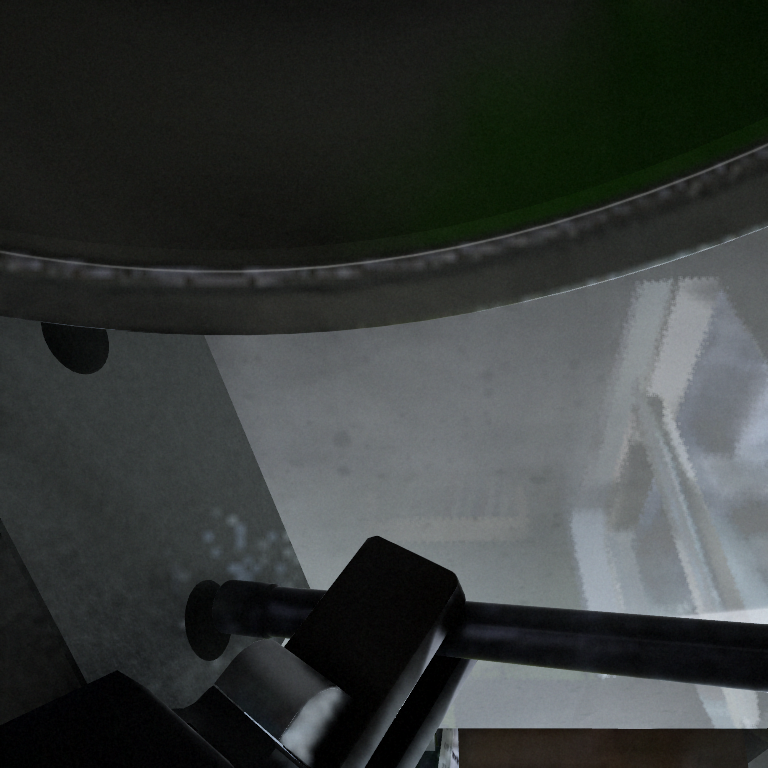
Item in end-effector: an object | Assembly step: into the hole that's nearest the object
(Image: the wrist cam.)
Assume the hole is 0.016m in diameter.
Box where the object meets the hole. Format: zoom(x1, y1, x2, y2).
zoom(140, 520, 310, 690)
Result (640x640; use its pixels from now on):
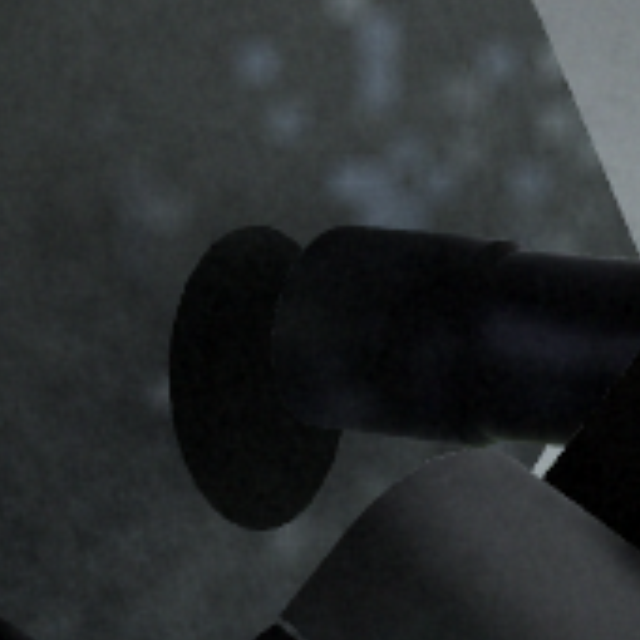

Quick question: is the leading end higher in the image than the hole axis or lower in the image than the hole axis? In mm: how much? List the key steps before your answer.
Leading end at (327, 323), hole at (262, 374)
Gap along the axis ≈ 2.9 mm
Pushed straight in, it lands at (284, 331)
Its miss has a component of 38.3 px toward the top of the picture
Scale that way ≈ 18.78 px/mm
Offset = 38.3 / 18.78 = 2.0 mm
Final answer: higher, 2.0 mm

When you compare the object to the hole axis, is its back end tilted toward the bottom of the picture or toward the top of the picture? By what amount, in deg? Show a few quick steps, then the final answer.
Leading end at (327, 323)
10 mm back along its center line: (479, 339)
If it were straight, that would be at (480, 294)
The difference has a component of 43.6 px toward the bottom of the picture
At about 19.16 px/mm, that's 43.6 / 19.16 = 2.3 mm
Its back end leans asin(2.3 / 10) = 13° that way, so its leading end points toward the top of the picture
Final answer: down, 13°

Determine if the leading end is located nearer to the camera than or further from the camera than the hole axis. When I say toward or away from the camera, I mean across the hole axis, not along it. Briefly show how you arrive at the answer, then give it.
Leading end at (327, 323), hole at (262, 374)
Gap along the axis ≈ 2.9 mm
Pushed straight in, it lands at (284, 331)
Its miss has a component of 25.9 px further from the camera
Scale that way ≈ 11.03 px/mm
Offset = 25.9 / 11.03 = 2.3 mm
Final answer: further

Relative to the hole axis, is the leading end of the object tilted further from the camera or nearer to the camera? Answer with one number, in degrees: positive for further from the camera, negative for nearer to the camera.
1

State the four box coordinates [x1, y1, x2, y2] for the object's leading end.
[267, 224, 382, 424]

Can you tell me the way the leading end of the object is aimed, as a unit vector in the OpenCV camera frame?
[-0.93, 0.04, 0.37]

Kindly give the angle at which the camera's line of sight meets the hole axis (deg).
54°
